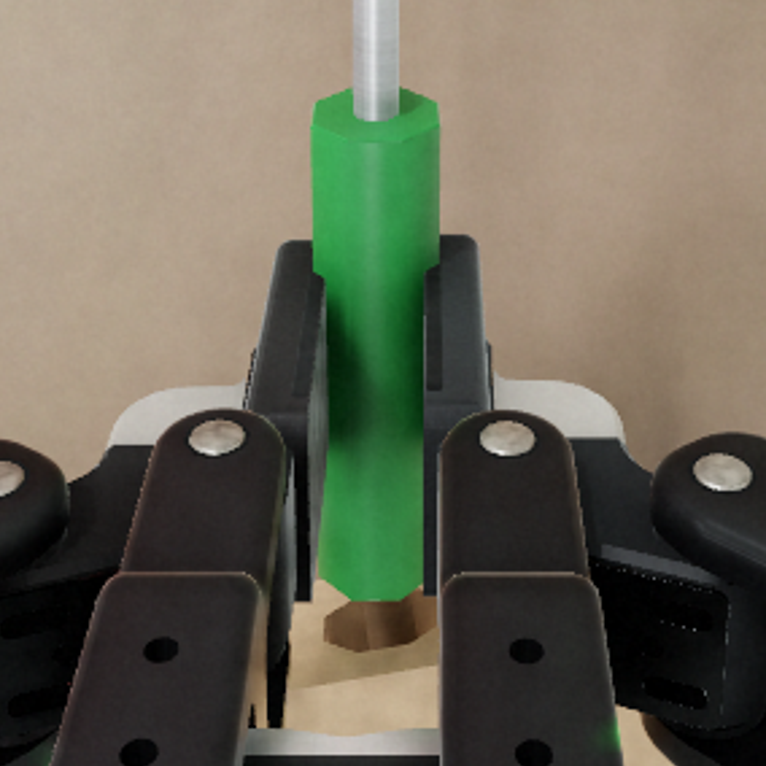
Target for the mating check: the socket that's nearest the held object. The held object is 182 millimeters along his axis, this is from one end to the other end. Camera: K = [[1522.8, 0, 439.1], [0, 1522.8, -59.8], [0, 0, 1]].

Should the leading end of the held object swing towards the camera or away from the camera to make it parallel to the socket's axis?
Towards
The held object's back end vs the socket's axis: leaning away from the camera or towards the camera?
Towards
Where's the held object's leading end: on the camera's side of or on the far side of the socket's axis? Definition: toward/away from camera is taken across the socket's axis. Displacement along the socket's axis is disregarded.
Camera's side
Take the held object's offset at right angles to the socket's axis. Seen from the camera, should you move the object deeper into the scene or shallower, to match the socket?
Deeper
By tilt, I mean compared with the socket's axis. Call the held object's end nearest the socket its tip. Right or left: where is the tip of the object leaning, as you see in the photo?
left
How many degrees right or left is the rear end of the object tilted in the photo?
7° right.
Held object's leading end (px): (376, 560)
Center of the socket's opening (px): (384, 618)
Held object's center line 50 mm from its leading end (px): (376, 193)
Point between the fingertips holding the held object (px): (378, 313)
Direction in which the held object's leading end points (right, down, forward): [-0.01, 0.95, 0.32]
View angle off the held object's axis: 49 deg
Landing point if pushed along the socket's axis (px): (388, 632)
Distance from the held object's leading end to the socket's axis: 4.0 mm
